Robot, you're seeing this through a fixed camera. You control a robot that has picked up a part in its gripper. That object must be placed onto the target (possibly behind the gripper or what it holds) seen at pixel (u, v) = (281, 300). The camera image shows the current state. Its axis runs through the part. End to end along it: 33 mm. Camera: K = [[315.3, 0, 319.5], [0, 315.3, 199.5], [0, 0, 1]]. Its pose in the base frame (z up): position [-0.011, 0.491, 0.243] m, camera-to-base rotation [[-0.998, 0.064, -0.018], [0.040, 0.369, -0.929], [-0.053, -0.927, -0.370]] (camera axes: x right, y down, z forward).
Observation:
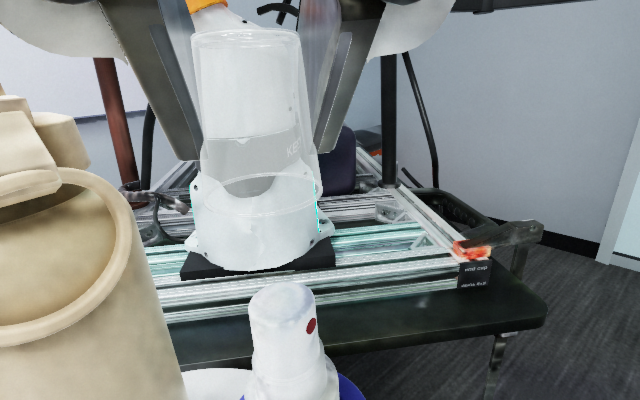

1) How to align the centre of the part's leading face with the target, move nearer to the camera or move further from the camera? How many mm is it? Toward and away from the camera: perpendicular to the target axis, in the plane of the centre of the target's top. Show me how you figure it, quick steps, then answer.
Lower end at (264, 193), target at (281, 300)
Gap along the axis ≈ 29.7 mm
Pushed straight on, it lands at (277, 296)
Its miss has a component of 5.2 px further from the camera
Scale that way ≈ 2.42 px/mm
Offset = 5.2 / 2.42 = 2.1 mm
=> 2.1 mm nearer
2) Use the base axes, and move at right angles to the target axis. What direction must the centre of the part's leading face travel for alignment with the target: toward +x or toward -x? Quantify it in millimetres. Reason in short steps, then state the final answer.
Move to the right ≈ 1.0 mm, along [-0.99, -0.16, 0.00]
Move further from the camera ≈ -2.1 mm, along [0.16, -0.99, 0.00]
x: 1.0 × -0.99 + -2.1 × 0.16 = -1.3 mm
=> 1.3 mm -x
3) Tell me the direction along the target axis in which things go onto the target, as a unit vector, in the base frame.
[0.00, 0.00, -1.00]
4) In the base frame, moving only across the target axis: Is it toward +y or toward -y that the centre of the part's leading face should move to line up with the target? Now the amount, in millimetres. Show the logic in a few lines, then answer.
Move to the right ≈ 1.0 mm, along [-0.99, -0.16, 0.00]
Move further from the camera ≈ -2.1 mm, along [0.16, -0.99, 0.00]
y: 1.0 × -0.16 + -2.1 × -0.99 = 1.9 mm
=> 1.9 mm +y
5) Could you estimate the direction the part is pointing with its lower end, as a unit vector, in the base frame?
[0.01, -0.01, -1.00]
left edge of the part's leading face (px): (203, 199)
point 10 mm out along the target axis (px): (277, 268)
